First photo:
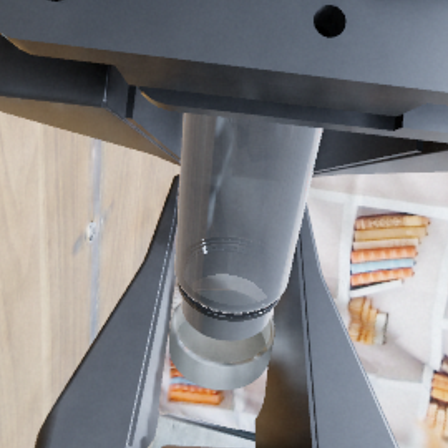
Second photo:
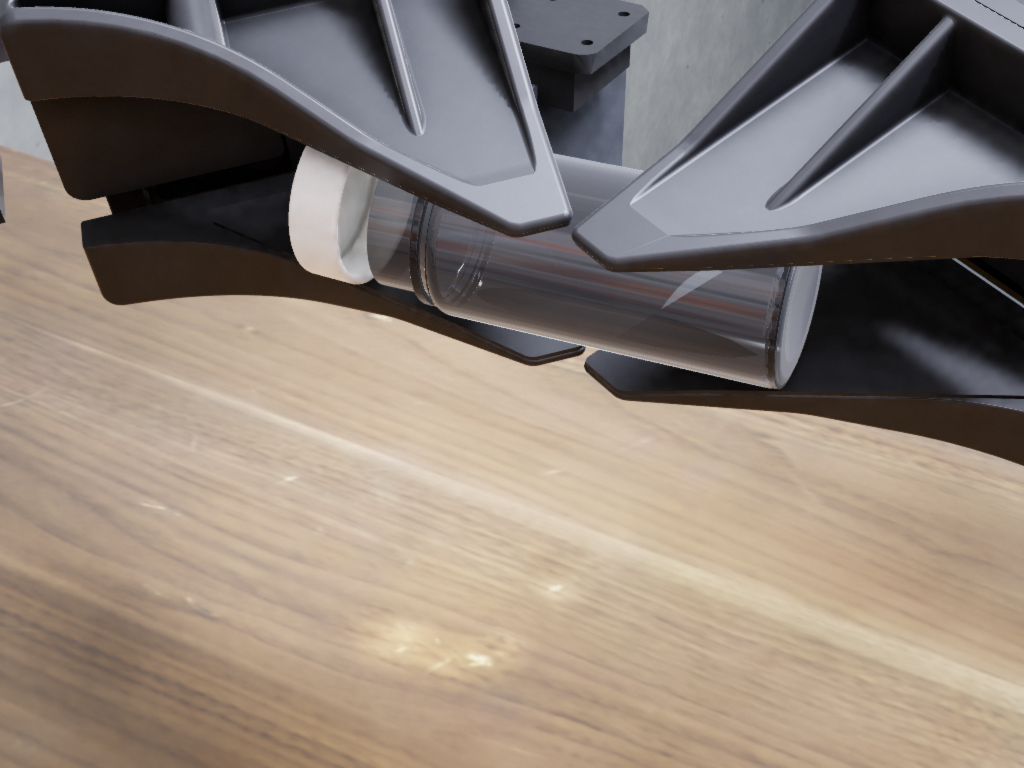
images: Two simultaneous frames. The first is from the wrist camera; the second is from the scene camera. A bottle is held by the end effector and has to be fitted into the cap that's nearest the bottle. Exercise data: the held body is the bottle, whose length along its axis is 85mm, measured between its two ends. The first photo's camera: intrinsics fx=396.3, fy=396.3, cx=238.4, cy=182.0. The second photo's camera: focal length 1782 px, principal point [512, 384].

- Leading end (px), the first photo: [226, 304]
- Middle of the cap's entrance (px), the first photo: [223, 322]
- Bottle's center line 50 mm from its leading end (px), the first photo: [245, 171]
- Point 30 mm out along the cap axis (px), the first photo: [233, 248]
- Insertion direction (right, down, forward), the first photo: [-0.12, 0.90, 0.41]
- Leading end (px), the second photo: [399, 213]
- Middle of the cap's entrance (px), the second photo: [377, 202]
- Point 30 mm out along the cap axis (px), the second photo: [507, 234]
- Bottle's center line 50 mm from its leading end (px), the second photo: [628, 262]
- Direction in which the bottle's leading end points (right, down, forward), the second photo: [-0.93, -0.22, 0.31]
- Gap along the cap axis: 6 mm
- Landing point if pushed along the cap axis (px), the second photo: [372, 206]
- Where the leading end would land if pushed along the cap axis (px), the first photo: [224, 318]
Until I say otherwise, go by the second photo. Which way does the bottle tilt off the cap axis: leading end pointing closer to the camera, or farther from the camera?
Closer
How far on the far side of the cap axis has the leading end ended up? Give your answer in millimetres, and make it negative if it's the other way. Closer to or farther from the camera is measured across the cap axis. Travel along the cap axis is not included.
-2
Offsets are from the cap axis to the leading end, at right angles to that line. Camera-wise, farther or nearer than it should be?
Nearer
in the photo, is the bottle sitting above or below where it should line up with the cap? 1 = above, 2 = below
2
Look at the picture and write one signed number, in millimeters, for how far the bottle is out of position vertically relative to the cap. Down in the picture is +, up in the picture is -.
+1 mm
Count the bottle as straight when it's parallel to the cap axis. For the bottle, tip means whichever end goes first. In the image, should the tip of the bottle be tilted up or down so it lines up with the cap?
up
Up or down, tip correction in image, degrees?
Up 2°
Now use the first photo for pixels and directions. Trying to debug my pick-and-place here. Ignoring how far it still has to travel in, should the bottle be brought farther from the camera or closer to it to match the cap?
Closer
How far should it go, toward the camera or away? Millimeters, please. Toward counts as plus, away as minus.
+2 mm
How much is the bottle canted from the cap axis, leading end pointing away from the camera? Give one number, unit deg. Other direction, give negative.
3
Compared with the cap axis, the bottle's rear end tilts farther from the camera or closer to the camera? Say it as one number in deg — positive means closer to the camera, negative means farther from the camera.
3
